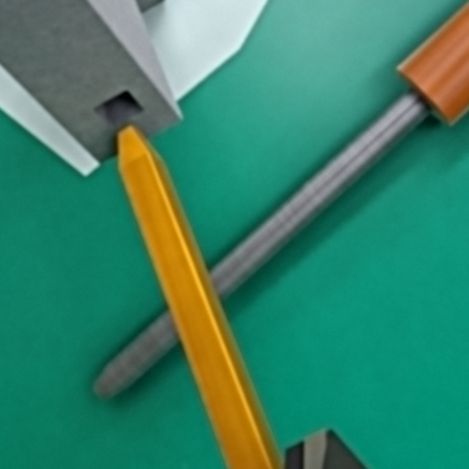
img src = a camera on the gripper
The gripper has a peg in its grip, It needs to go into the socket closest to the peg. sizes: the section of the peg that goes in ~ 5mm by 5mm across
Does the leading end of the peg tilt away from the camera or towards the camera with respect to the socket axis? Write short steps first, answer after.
If it were straight, the peg would be seen about 51° from end-on
It's seen about 59° from end-on
Its tail end leans 59 - 51 = 8° away from the camera, so its leading end points towards the camera
Final answer: Towards

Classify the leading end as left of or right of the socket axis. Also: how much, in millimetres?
Right, 0.3 mm

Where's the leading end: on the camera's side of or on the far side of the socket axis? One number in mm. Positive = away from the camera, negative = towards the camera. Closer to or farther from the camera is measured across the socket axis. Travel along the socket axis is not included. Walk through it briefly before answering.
Leading end at [128, 131], socket at [118, 109]
Gap along the axis ≈ 2.8 mm
Pushed straight in, it lands at [123, 117]
Its miss has a component of 9.0 px away from the camera
Scale that way ≈ 4.5 px/mm
Offset = 9.0 / 4.5 = 2.0 mm
Final answer: 2.0

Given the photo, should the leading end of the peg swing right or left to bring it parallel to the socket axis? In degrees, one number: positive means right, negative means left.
2
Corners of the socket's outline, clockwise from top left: [91, 108], [127, 89], [144, 110], [110, 128]
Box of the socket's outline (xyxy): [91, 89, 144, 128]
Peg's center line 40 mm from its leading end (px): [230, 397]
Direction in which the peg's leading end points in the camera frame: [-0.34, -0.80, 0.50]
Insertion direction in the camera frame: [-0.30, -0.73, 0.62]
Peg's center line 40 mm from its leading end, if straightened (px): [216, 386]
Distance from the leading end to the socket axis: 2.0 mm
